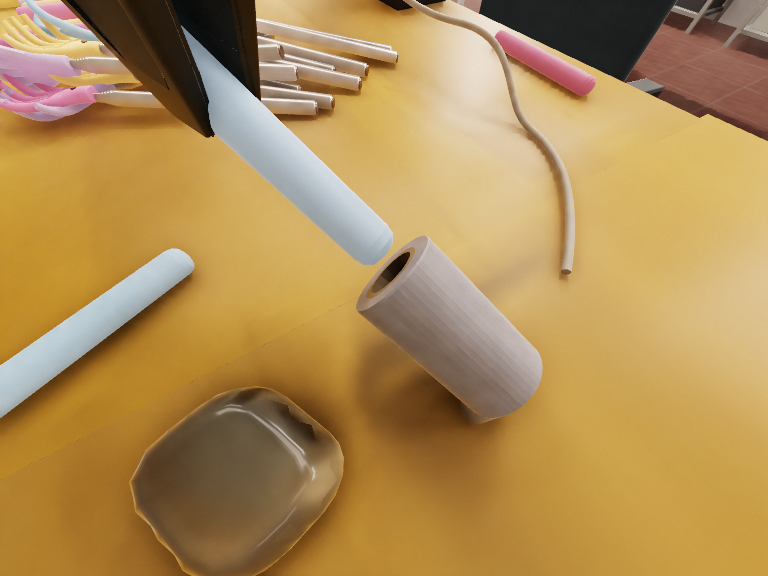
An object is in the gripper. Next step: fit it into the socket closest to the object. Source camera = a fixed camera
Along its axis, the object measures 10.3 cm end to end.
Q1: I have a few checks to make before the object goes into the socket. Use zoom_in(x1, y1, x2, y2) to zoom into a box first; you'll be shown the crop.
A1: zoom_in(250, 100, 480, 330)
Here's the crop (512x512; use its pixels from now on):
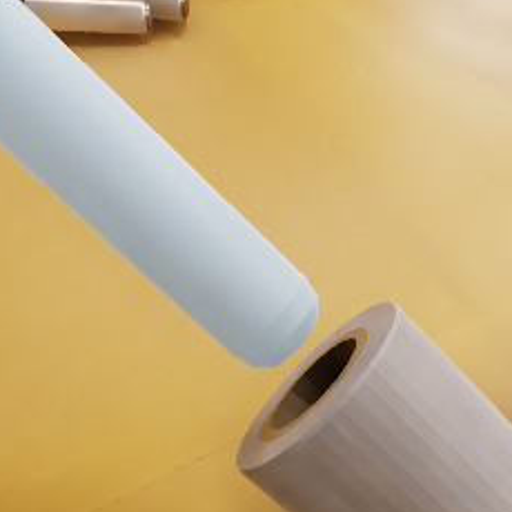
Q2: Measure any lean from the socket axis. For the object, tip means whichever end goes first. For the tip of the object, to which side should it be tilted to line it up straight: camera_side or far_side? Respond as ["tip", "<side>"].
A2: ["tip", "far_side"]
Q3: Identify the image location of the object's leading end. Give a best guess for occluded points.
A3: (299,346)
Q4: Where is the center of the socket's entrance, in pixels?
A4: (311,383)
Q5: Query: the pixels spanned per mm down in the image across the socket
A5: 7.8
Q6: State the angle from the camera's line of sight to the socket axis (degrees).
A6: 76°
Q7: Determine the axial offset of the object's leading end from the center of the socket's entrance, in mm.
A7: 4.4 mm
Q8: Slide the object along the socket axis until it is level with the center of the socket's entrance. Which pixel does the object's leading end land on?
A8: (323,369)
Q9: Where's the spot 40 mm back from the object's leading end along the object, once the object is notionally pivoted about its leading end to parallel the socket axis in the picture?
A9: (43,99)
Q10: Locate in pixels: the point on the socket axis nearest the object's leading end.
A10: (287,360)
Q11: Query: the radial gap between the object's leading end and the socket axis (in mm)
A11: 2.5 mm
